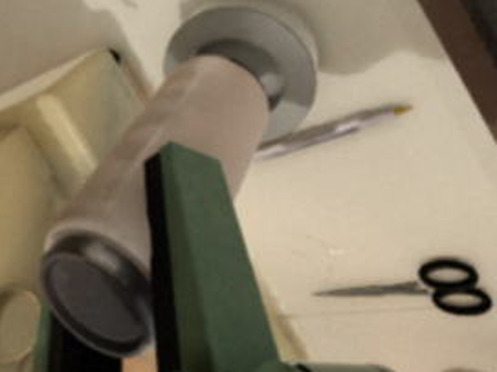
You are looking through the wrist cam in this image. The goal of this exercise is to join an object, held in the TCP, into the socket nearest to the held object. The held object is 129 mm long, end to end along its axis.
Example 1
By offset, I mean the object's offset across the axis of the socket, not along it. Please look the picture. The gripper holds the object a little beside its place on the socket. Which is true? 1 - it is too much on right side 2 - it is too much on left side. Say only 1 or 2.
2
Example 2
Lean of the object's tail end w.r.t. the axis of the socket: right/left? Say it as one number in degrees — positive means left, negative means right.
3
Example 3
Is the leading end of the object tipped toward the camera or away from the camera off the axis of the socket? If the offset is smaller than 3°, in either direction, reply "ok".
ok
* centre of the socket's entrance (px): (233, 79)
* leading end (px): (217, 96)
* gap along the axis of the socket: 24.1 mm
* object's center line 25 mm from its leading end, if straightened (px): (206, 120)
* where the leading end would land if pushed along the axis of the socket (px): (227, 77)
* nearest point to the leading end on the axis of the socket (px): (225, 99)
